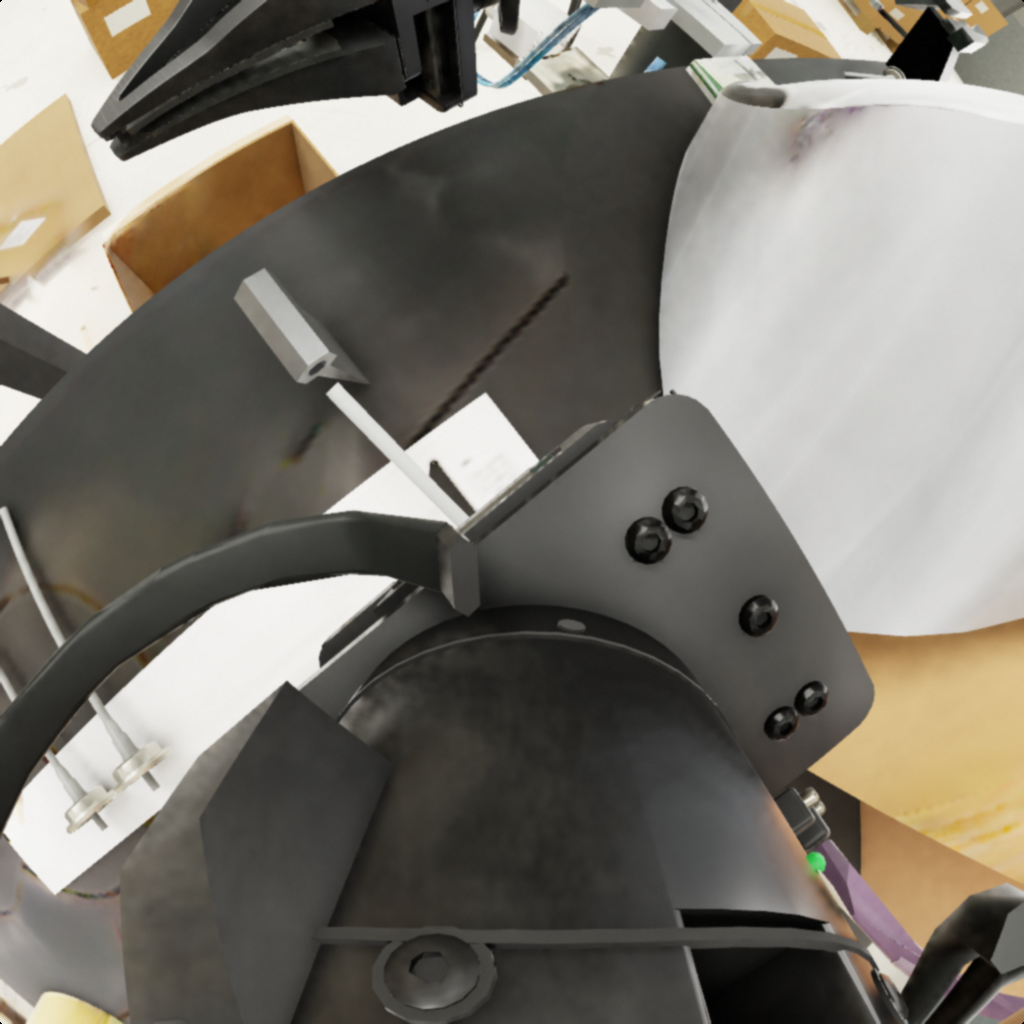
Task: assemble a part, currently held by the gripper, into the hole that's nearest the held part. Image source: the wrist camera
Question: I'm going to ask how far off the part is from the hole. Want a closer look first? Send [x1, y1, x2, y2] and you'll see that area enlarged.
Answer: [260, 340, 430, 510]
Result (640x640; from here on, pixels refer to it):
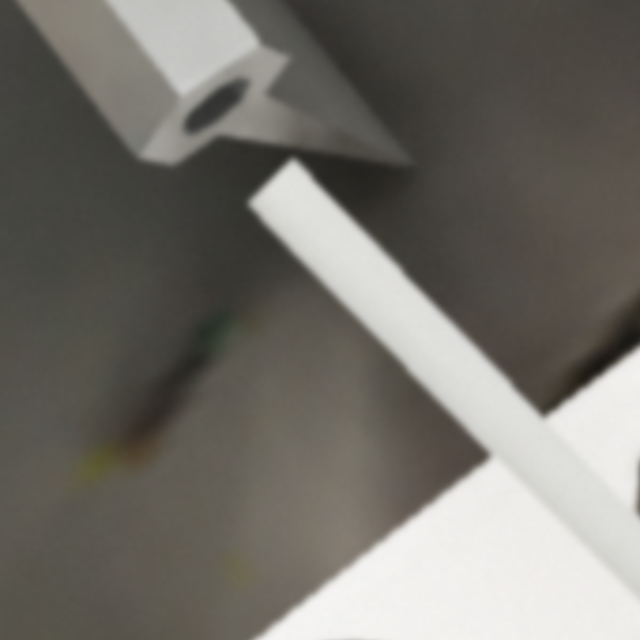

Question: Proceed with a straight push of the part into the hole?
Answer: No. Swing the part's rear end 5 degrees left and 16 degrees toward the camera, pivoting on its leading end. Then push it straight in.

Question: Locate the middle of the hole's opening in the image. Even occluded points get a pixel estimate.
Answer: (215, 106)

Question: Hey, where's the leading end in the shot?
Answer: (270, 181)

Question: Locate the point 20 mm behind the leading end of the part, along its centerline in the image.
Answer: (460, 377)

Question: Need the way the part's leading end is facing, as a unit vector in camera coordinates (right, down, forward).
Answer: [-0.62, -0.66, -0.43]

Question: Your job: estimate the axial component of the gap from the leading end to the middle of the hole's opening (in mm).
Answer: 7.1

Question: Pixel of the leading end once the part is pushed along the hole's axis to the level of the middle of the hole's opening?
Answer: (212, 107)

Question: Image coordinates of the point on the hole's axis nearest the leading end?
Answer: (273, 180)

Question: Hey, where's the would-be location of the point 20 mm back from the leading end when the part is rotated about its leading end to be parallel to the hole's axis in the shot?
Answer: (442, 396)
